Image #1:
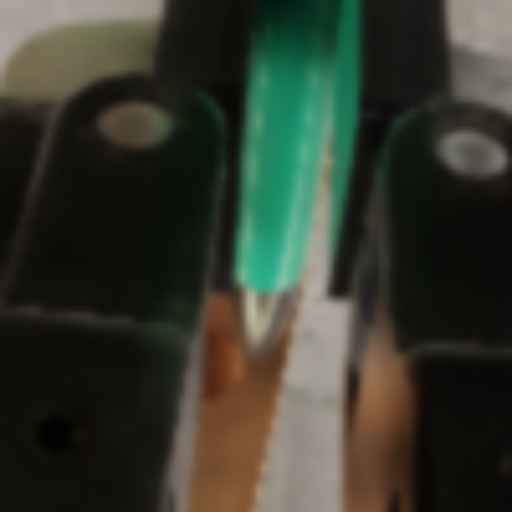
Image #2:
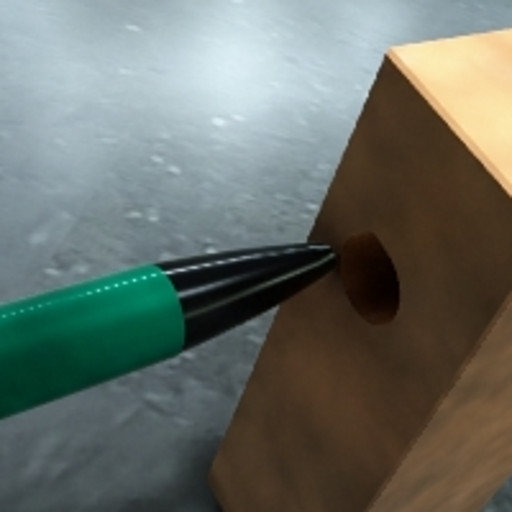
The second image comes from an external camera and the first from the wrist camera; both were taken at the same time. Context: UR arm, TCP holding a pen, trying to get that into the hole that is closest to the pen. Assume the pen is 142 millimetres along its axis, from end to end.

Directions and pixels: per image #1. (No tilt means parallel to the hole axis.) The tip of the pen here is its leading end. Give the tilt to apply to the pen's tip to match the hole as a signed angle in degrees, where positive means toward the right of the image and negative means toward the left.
-2°
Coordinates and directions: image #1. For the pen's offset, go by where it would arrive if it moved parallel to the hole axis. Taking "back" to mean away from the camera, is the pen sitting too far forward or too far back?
too far back
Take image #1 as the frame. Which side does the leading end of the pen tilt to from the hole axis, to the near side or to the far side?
Far side
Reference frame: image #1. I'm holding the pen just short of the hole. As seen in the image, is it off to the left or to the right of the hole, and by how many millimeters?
To the right, 6.5 mm
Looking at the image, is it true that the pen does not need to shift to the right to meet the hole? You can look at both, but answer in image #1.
Yes
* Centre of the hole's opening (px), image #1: [201, 364]
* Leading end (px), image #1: [253, 352]
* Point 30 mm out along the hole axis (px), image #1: [220, 227]
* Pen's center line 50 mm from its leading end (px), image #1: [285, 109]
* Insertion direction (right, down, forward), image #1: [-0.11, 0.73, 0.68]
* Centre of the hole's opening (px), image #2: [369, 277]
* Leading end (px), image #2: [328, 256]
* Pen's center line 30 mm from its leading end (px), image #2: [88, 333]
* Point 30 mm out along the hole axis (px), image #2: [118, 362]
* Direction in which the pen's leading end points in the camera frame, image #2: [0.74, -0.20, 0.64]
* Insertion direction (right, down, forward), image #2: [0.77, -0.20, 0.61]
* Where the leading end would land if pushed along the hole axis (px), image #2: [330, 256]
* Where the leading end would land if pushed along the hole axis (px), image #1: [253, 353]
